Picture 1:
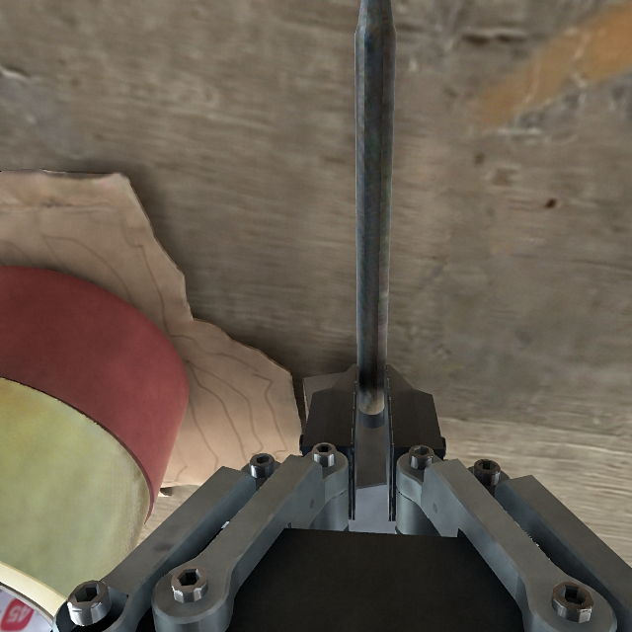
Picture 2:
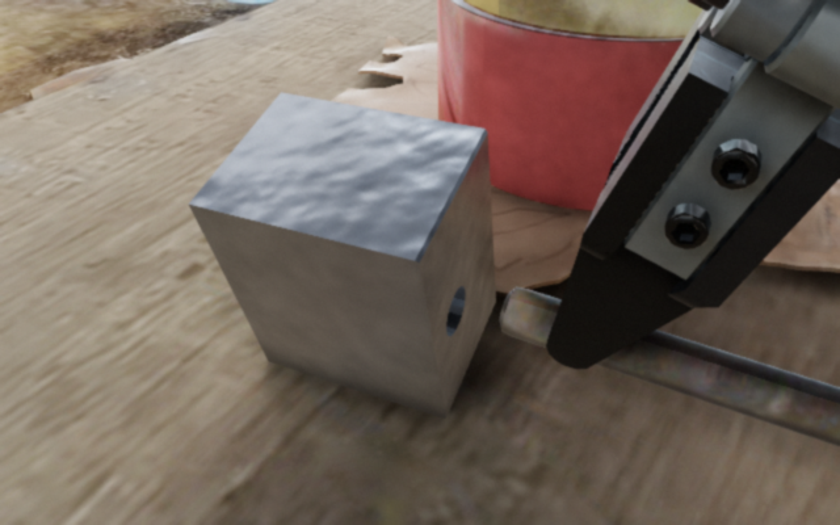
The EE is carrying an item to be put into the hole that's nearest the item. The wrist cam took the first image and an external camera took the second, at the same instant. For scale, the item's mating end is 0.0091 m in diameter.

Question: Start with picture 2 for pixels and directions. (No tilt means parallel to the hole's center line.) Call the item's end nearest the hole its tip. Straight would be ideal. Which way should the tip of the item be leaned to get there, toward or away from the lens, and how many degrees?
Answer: Away from the lens, 3°
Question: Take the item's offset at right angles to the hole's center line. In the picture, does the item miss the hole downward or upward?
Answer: It misses upward in the picture.
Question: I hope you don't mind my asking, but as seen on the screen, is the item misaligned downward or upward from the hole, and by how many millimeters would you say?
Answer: Upward, 3.0 mm
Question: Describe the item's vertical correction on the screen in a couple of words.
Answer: Move it down
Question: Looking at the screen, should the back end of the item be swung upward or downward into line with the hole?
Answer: upward
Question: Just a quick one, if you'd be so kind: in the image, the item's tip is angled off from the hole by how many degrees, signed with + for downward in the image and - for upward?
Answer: -3°
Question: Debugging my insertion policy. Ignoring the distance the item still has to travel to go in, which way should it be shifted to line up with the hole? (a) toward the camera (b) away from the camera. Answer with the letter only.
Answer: b
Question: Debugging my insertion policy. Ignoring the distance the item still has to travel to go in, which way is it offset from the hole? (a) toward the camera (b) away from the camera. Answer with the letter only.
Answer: a
